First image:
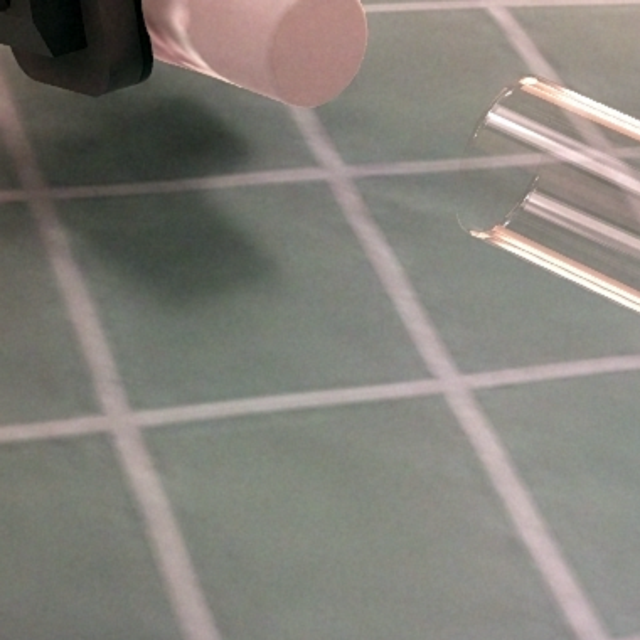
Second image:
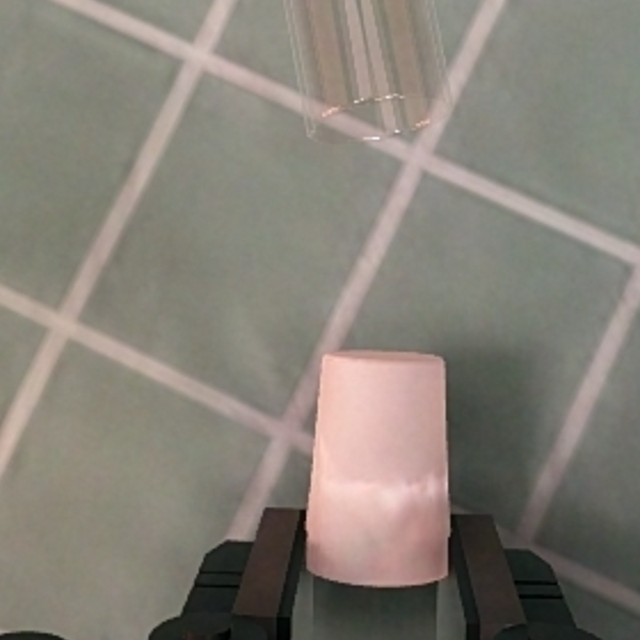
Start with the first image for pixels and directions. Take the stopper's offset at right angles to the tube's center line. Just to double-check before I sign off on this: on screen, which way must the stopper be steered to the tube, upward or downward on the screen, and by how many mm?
Downward, 2.7 mm
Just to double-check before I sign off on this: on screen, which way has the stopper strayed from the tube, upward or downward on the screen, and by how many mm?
Upward, 2.7 mm
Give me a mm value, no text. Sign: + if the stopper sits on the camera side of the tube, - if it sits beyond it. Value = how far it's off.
-4.3
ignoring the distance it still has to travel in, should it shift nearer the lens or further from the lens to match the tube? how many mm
nearer the lens, 4.3 mm
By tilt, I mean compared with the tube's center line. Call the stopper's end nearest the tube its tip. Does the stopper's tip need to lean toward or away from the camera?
It needs to lean away from the camera.
